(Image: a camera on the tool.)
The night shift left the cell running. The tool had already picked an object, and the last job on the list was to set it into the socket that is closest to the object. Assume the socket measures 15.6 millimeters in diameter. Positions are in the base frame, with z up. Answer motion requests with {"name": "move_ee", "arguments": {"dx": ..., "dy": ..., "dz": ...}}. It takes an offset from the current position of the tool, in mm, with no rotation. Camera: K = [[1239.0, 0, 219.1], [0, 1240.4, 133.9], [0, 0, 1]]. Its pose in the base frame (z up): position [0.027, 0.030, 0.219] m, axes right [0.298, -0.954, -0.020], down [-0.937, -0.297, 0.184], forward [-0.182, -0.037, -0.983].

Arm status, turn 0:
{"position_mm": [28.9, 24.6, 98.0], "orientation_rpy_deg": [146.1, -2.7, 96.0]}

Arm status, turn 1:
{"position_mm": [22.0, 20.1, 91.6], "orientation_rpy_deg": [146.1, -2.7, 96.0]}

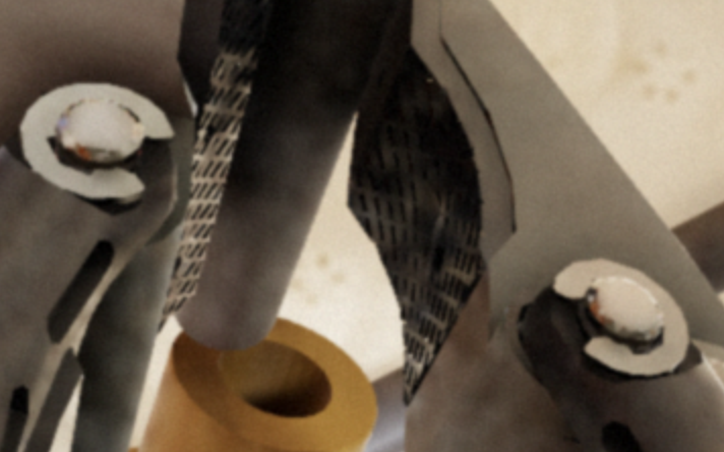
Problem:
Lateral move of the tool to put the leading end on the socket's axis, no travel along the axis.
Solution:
{"name": "move_ee", "arguments": {"dx": 0.1, "dy": -9.4, "dz": 0.4}}
